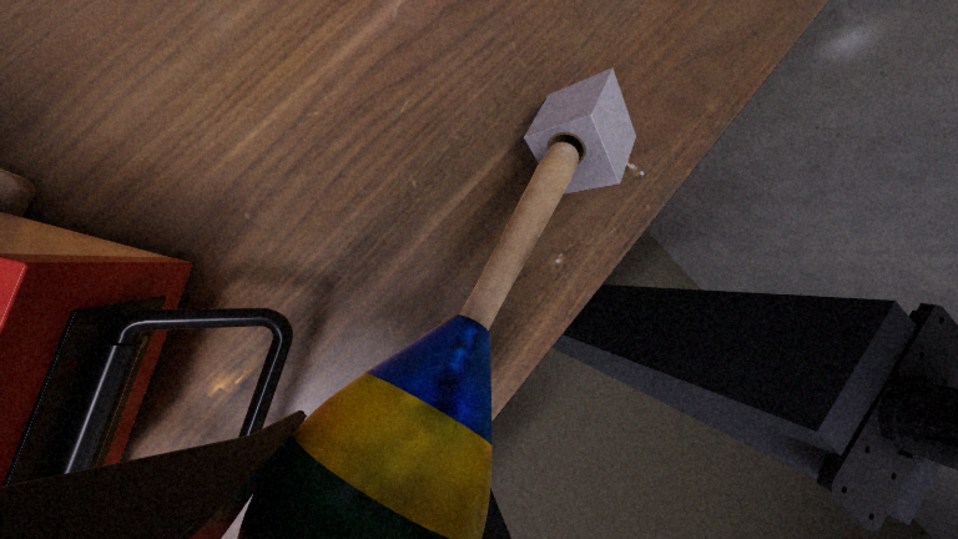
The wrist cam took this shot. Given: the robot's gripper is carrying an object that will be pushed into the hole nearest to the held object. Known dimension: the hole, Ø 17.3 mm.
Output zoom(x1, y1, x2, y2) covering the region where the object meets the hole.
zoom(470, 90, 620, 240)
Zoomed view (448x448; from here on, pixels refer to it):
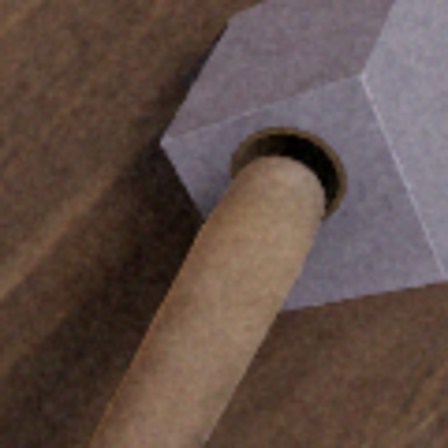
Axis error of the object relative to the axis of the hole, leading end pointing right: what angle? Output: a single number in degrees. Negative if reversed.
2
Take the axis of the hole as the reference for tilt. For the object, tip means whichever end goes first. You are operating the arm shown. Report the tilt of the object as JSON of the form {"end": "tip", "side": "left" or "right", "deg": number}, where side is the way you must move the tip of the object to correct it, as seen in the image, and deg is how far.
{"end": "tip", "side": "left", "deg": 2}
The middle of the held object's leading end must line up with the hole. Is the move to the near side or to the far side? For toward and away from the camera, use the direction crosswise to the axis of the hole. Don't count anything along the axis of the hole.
Far side
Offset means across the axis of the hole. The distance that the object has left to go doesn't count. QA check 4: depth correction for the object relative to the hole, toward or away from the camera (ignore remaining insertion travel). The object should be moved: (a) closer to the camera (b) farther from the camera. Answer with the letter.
b
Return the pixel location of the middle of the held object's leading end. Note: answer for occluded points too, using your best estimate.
(284, 188)
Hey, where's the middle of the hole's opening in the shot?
(286, 179)
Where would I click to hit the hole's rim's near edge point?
(306, 138)
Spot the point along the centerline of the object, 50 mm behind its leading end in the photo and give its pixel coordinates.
(165, 407)
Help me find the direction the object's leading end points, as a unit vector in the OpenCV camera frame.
[0.45, -0.77, 0.46]
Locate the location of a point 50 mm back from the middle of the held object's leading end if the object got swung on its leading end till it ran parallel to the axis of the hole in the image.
(176, 414)
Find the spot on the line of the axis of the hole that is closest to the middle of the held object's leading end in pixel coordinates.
(273, 207)
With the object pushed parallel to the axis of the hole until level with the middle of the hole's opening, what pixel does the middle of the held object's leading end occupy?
(298, 159)
